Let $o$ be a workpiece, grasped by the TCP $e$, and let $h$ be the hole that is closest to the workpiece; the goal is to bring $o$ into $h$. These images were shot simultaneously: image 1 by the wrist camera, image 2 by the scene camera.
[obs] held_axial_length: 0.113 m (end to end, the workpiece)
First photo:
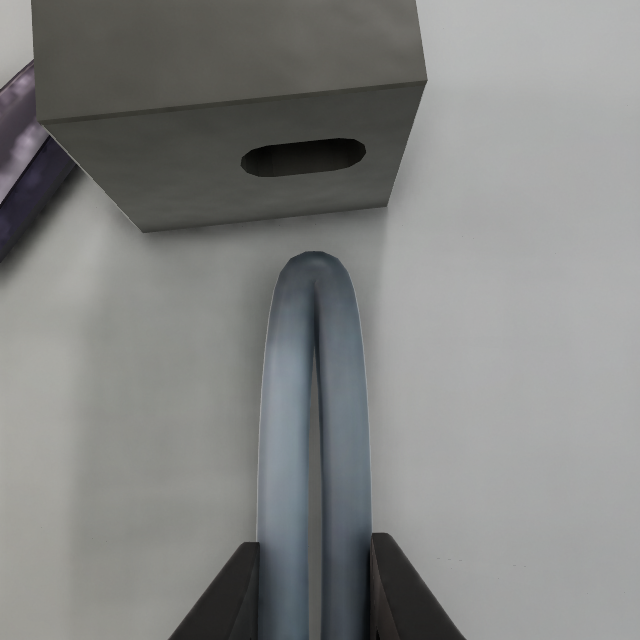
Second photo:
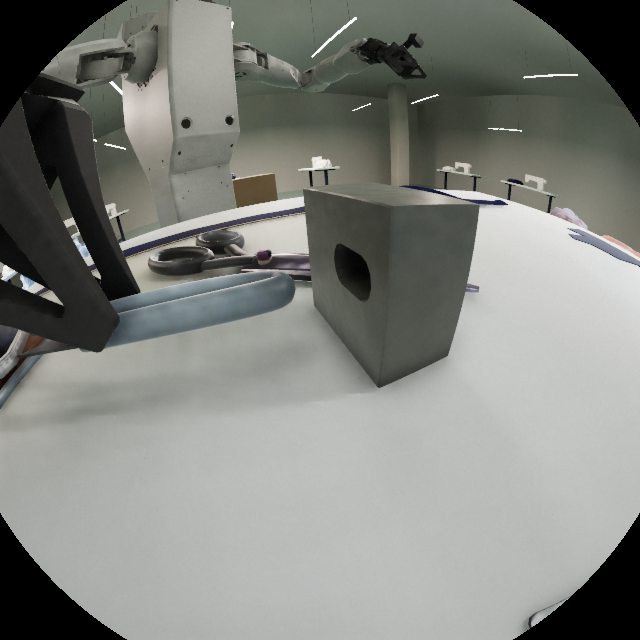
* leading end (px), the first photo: (314, 252)
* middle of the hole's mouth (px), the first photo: (303, 158)
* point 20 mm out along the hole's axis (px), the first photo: (315, 258)
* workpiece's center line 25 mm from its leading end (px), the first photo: (314, 384)
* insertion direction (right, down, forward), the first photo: [-0.11, -0.98, 0.16]
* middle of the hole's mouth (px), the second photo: (350, 271)
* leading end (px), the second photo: (294, 286)
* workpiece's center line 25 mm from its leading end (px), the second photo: (211, 301)
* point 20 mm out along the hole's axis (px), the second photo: (289, 285)
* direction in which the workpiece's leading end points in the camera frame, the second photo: [0.96, -0.18, 0.21]
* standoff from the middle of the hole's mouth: 18.5 mm
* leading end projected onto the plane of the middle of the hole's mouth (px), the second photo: (350, 273)
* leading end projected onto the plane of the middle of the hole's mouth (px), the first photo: (303, 159)
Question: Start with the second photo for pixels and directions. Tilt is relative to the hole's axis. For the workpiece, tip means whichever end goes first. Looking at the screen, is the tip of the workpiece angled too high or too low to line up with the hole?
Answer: Too low
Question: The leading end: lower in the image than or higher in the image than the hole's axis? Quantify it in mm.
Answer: 0.5 mm lower
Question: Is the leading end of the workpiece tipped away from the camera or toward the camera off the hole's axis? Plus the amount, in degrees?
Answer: 4.5° toward
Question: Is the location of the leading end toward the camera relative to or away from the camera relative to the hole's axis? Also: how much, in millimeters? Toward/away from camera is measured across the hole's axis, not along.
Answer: 0.3 mm away
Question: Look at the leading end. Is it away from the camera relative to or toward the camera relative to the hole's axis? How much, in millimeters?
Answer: 0.3 mm away
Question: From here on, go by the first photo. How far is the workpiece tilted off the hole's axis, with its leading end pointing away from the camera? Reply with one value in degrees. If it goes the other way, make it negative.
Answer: 2.6
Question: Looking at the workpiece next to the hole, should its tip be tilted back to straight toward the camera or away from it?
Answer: Its tip should be tilted back toward the camera.
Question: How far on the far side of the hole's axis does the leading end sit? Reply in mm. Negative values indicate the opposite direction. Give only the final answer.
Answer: 0.6
